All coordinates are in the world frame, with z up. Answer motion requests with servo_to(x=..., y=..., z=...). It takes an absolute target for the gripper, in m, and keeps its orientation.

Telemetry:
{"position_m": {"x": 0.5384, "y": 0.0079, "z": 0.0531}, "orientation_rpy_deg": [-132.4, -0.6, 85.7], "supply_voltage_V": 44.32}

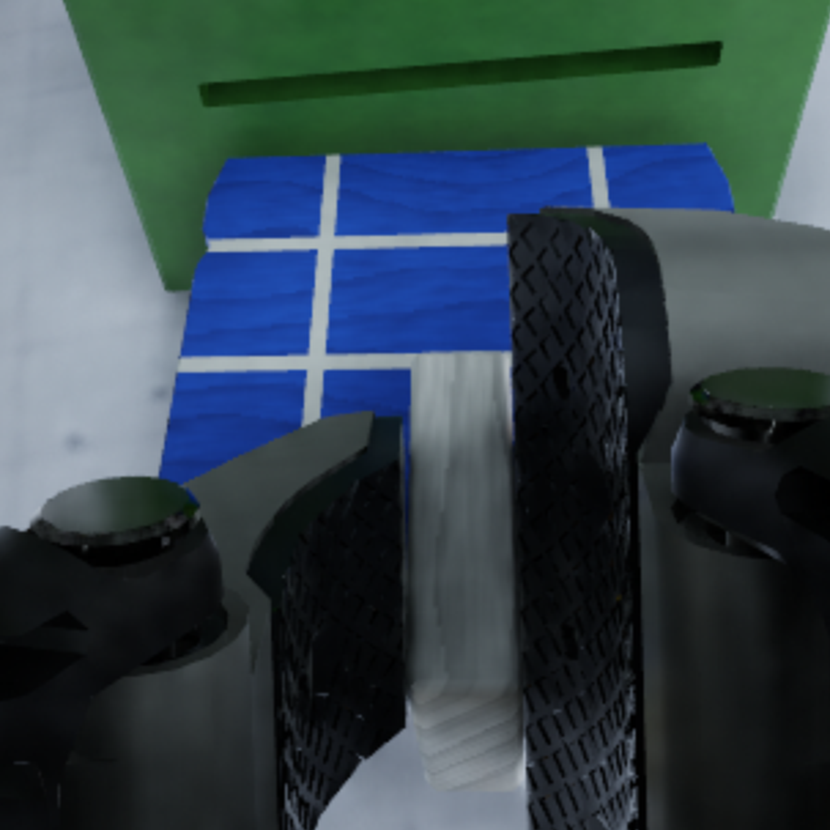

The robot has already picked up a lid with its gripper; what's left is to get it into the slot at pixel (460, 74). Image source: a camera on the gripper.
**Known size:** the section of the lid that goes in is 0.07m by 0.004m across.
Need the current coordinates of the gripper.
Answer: {"x": 0.5384, "y": 0.0079, "z": 0.0531}
